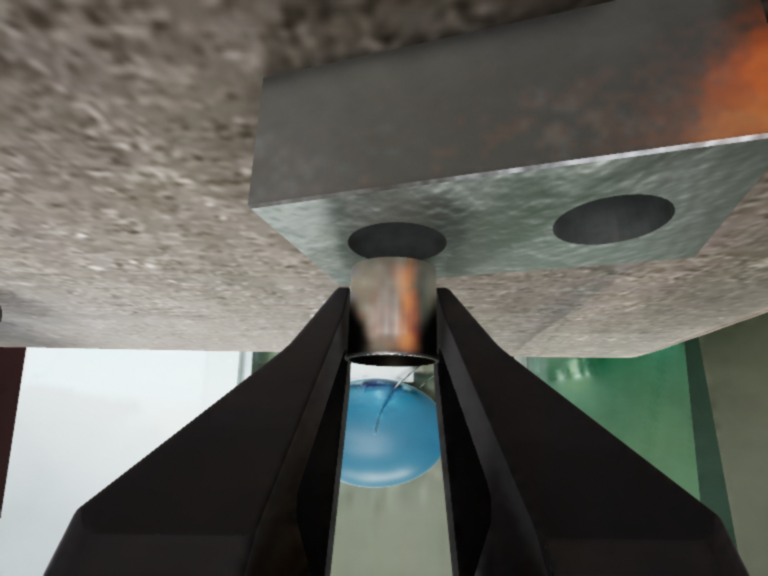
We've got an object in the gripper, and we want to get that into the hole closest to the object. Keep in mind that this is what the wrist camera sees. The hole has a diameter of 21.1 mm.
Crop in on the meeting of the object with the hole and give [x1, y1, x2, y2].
[280, 160, 520, 400]
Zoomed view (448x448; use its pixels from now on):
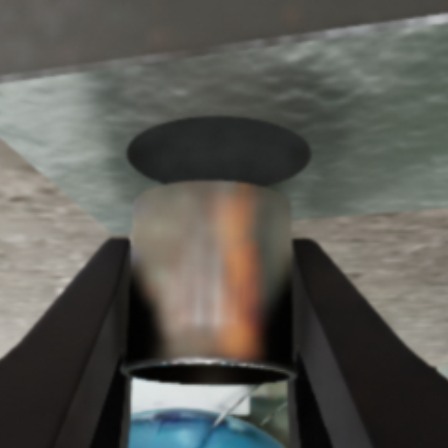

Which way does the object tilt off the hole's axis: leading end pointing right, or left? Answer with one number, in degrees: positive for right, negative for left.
+0.5

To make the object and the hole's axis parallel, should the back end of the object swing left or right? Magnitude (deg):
Right, 0.5°

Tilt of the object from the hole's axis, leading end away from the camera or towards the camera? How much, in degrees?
Towards, 2.8°

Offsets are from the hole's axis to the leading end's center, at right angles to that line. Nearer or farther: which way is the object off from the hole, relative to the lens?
Farther

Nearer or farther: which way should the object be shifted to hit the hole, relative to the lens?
Nearer

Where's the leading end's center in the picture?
(212, 206)

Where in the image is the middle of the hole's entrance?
(218, 157)

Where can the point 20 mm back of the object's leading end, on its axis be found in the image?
(209, 372)

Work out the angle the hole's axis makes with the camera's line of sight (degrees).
66.2°

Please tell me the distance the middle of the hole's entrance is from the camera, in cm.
10.2 cm

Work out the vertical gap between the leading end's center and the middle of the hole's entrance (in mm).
3.3 mm

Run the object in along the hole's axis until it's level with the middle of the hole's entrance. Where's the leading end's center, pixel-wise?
(212, 181)
